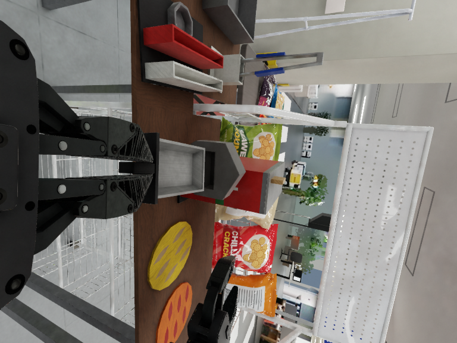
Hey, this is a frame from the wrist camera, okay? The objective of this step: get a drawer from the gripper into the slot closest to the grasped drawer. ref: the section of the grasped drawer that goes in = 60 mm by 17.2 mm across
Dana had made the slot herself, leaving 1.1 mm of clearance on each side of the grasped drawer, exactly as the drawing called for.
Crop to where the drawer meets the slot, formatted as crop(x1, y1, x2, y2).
crop(100, 100, 280, 280)
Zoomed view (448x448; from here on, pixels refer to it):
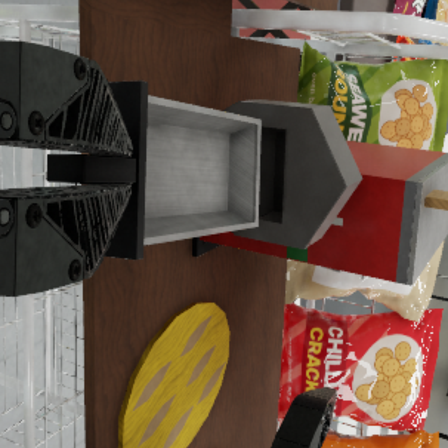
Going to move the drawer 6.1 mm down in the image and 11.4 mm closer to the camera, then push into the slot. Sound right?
Not yet. That move goes the wrong way. Tilt the drawer's back end 9 degrees down in the image and 4 degrees farther from the camera, pivoting on its leading end. Twist it 6 degrees clockwise, as seen from its back end. Shift the drawer 6.1 mm down in the image and 11.4 mm farther from the camera. Then push it straight in.
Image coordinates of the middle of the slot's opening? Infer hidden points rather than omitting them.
[270, 175]
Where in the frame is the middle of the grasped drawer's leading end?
[246, 172]
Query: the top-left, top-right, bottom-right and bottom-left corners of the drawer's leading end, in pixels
[235, 119], [261, 119], [258, 226], [232, 224]
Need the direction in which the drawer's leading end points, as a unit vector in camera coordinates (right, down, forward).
[0.38, 0.00, 0.92]
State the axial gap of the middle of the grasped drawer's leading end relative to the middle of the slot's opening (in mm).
44.3 mm
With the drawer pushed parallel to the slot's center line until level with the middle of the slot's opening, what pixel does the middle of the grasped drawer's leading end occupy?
[282, 161]
